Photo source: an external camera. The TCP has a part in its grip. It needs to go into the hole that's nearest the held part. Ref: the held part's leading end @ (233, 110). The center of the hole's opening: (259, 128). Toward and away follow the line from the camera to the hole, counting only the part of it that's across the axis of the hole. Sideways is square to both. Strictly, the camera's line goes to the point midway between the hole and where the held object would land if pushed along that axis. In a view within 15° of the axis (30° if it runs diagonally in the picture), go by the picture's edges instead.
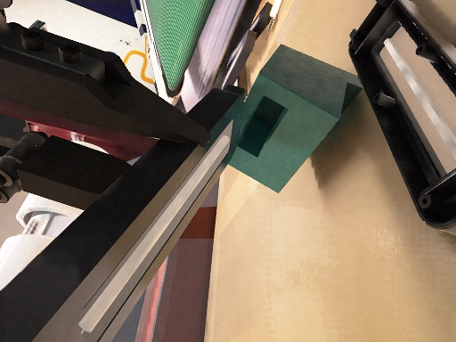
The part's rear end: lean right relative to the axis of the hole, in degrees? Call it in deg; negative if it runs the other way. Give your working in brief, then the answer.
Leading end at (233, 110)
50 mm back along its center line: (181, 174)
If it were straight, that would be at (184, 176)
The difference has a component of 3.6 px left
At about 2.93 px/mm, that's 3.6 / 2.93 = 1.2 mm
Its rear end leans asin(1.2 / 50) = 1° that way, so its leading end points right
Final answer: -1
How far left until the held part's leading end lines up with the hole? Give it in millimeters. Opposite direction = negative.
-14.6
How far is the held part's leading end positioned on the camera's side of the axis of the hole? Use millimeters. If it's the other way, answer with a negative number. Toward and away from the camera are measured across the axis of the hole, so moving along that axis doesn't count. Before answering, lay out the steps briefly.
Leading end at (233, 110), hole at (259, 128)
Gap along the axis ≈ 2.6 mm
Pushed straight in, it lands at (235, 107)
Its miss has a component of 4.3 px towards the camera
Scale that way ≈ 1.8 px/mm
Offset = 4.3 / 1.8 = 2.4 mm
Final answer: 2.4
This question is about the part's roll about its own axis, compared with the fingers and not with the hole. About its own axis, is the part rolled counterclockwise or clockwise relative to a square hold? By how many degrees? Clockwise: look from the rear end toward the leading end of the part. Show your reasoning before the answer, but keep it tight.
Across its leading end, its midline runs from (225, 107) to (242, 112)
Square in the fingers, that would run from (225, 106) to (242, 114)
So it's rolled about 11° counterclockwise
Final answer: 11 deg counterclockwise
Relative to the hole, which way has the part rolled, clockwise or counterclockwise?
counterclockwise
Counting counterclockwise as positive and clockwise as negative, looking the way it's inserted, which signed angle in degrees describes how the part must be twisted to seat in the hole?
-17°
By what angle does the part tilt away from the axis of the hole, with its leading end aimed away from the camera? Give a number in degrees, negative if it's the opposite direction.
0
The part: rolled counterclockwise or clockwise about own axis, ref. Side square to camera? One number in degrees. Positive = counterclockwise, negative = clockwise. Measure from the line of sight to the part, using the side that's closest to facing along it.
28
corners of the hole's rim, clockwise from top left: (261, 93), (288, 109), (257, 157), (234, 144)
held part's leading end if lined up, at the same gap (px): (257, 131)
